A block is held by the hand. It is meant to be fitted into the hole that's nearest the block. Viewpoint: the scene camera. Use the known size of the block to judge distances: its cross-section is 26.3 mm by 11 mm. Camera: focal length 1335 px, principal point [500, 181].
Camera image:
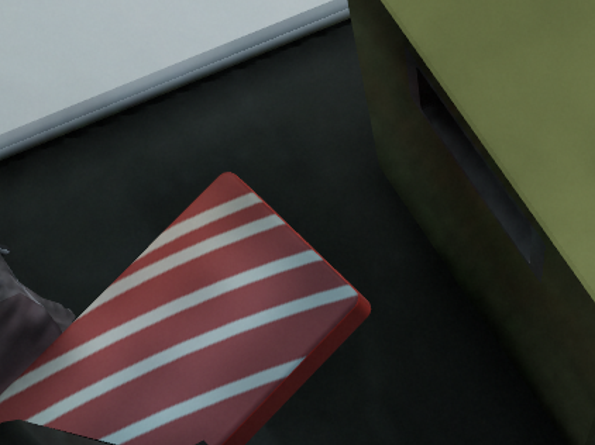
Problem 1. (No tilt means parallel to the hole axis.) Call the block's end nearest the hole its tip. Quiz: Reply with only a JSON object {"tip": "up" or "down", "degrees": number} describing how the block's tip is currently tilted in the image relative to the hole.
{"tip": "up", "degrees": 15}
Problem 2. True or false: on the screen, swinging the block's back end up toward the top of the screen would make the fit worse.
False
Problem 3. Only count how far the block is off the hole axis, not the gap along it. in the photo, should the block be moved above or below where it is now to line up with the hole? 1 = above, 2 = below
2
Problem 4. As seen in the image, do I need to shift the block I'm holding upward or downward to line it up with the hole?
downward
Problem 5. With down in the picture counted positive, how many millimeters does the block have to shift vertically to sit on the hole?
3.3 mm
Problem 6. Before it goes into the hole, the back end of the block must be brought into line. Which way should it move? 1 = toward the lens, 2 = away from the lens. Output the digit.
1
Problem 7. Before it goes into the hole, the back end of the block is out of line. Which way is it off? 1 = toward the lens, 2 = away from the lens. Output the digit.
2
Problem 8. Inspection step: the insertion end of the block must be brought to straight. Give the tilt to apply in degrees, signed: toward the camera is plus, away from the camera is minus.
-5°
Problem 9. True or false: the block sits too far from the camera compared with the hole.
True
